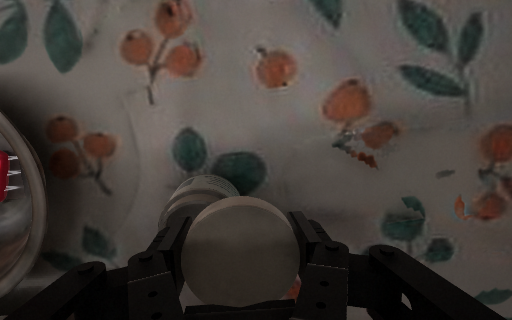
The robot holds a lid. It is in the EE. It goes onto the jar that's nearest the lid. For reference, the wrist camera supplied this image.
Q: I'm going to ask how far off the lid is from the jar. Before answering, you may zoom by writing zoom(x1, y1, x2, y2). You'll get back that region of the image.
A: zoom(60, 20, 360, 320)
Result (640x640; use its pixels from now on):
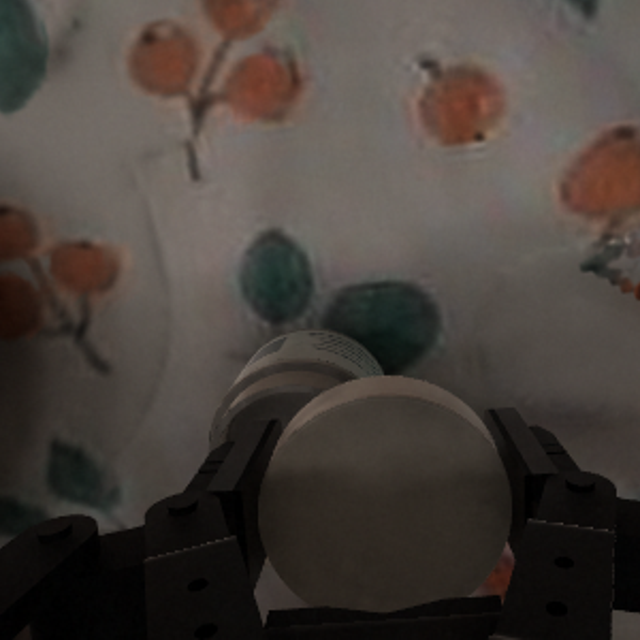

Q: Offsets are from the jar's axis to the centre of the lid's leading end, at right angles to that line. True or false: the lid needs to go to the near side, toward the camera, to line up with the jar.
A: False

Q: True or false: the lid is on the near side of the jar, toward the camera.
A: True

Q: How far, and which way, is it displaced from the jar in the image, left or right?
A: 21.6 mm right

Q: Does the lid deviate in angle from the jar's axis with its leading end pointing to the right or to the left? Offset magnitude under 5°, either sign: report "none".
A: none
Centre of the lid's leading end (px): (386, 486)
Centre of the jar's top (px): (294, 467)
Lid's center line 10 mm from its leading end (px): (386, 510)
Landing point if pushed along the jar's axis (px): (385, 448)
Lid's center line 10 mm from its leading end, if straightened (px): (386, 510)
